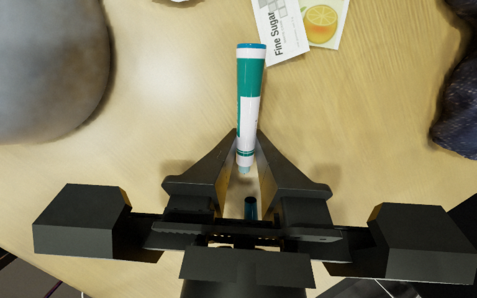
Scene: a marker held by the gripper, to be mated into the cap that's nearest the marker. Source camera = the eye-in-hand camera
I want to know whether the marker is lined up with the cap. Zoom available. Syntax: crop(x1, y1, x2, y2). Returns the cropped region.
crop(180, 120, 280, 220)
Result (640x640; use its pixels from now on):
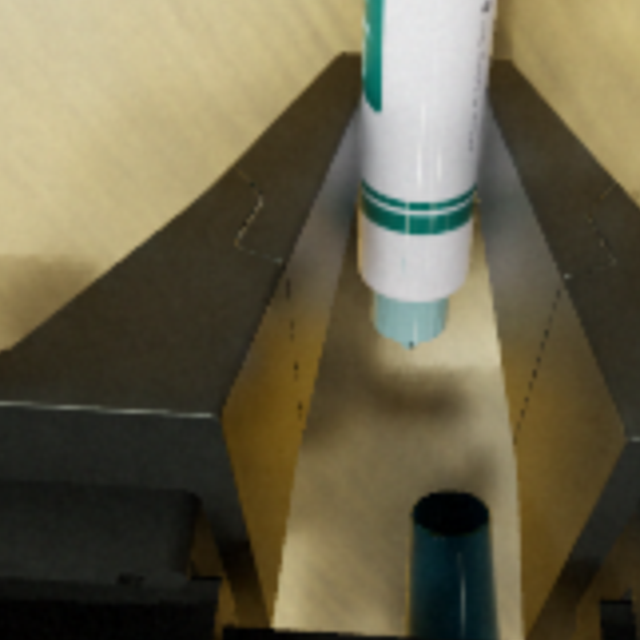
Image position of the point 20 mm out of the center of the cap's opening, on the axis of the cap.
[448, 406]
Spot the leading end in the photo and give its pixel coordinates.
[408, 346]
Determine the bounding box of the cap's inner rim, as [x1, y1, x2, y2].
[414, 491, 486, 535]
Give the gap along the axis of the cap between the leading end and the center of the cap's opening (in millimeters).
30.0 mm
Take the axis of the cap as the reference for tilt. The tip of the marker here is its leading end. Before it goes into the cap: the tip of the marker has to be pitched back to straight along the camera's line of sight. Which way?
Toward the lens
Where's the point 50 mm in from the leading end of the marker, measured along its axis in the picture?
[424, 61]
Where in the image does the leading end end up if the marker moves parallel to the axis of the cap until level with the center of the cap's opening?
[413, 507]
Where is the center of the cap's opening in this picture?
[450, 513]
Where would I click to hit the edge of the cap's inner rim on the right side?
[487, 512]
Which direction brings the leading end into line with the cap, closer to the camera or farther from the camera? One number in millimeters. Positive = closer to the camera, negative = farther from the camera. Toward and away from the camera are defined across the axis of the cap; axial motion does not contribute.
1.7
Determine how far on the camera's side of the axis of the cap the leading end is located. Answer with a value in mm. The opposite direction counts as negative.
-1.7
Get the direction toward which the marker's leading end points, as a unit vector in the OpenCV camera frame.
[-0.03, 0.86, 0.52]
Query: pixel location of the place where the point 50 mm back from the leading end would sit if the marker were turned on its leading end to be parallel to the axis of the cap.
[398, 36]
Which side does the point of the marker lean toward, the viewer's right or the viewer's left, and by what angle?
The viewer's left, 4.3°
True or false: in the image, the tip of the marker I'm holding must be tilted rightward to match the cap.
True
